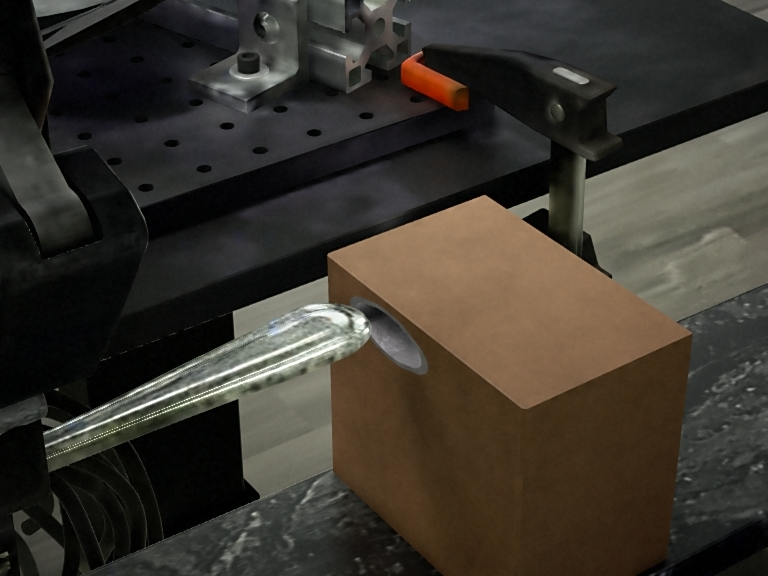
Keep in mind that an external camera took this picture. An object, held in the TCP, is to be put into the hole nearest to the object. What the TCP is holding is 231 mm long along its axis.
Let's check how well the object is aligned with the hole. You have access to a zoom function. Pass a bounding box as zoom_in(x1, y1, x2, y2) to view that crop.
zoom_in(40, 100, 470, 530)
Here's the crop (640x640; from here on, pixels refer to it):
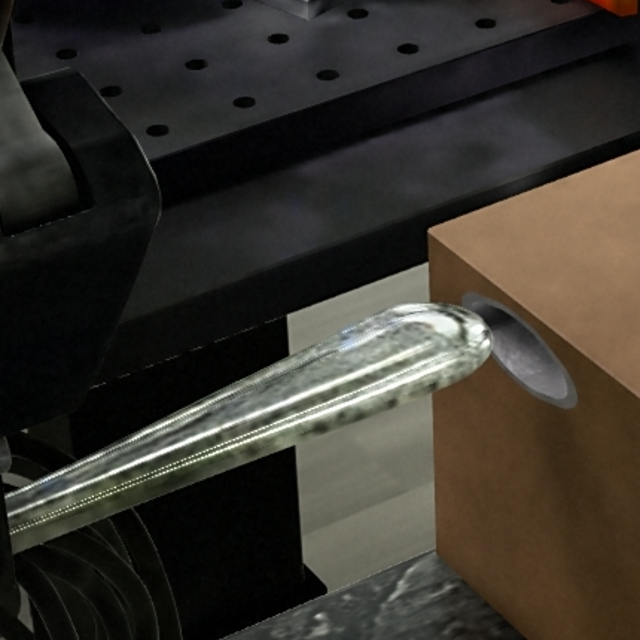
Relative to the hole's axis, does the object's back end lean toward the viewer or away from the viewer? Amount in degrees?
away, 1°
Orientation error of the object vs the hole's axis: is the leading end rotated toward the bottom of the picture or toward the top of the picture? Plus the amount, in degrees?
up, 1°
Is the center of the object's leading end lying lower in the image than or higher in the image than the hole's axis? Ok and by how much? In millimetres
higher, 6.7 mm
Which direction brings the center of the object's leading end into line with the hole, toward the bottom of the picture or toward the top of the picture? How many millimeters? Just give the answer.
down, 6.7 mm
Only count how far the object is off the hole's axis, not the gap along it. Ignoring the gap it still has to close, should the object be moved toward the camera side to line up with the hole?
No
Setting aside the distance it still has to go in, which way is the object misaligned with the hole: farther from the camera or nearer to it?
Nearer
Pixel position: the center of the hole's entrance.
(517, 349)
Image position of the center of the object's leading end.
(479, 320)
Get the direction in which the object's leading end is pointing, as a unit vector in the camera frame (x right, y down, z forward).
[0.82, -0.34, 0.47]
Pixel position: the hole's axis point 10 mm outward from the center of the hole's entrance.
(468, 369)
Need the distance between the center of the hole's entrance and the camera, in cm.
42.3 cm
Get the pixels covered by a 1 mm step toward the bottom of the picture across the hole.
6.0
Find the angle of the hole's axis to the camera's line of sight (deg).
62°
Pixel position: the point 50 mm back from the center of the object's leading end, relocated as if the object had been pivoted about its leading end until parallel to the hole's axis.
(209, 428)
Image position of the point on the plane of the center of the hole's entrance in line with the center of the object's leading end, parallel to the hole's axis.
(522, 303)
